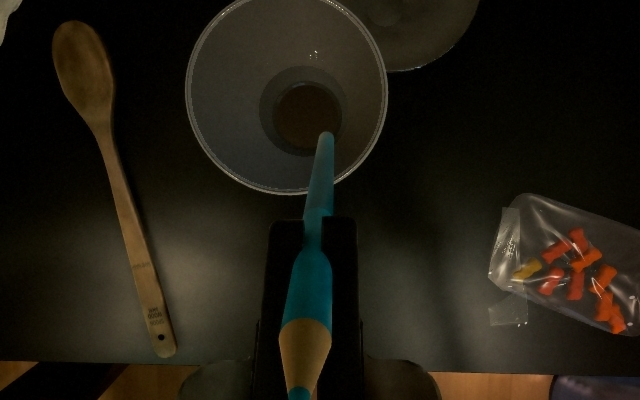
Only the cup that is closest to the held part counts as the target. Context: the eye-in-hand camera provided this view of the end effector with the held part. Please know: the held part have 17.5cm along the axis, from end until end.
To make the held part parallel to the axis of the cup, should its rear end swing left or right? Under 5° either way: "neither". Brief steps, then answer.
Leading end at (326, 138)
50 mm back along its center line: (324, 162)
If it were straight, that would be at (324, 137)
The difference has a component of 0.3 px left
At about 2.72 px/mm, that's 0.3 / 2.72 = 0.1 mm
Its rear end leans asin(0.1 / 50) = 0° that way
=> neither

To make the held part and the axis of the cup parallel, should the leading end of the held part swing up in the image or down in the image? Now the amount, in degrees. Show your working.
Leading end at (326, 138)
50 mm back along its center line: (324, 162)
If it were straight, that would be at (324, 137)
The difference has a component of 24.8 px down in the image
At about 2.73 px/mm, that's 24.8 / 2.73 = 9.1 mm
Its rear end leans asin(9.1 / 50) = 10° that way, so its leading end points up in the image
=> 10° down

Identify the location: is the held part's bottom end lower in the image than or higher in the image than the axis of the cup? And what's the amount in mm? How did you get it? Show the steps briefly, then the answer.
Leading end at (326, 138), cup at (285, 94)
Gap along the axis ≈ 3.6 mm
Pushed straight in, it lands at (326, 138)
Its miss has a component of 44.9 px down in the image
Scale that way ≈ 2.11 px/mm
Offset = 44.9 / 2.11 = 21.3 mm
=> 21.3 mm lower

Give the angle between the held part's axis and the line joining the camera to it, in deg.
10

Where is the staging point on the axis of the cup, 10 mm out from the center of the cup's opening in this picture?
(283, 91)
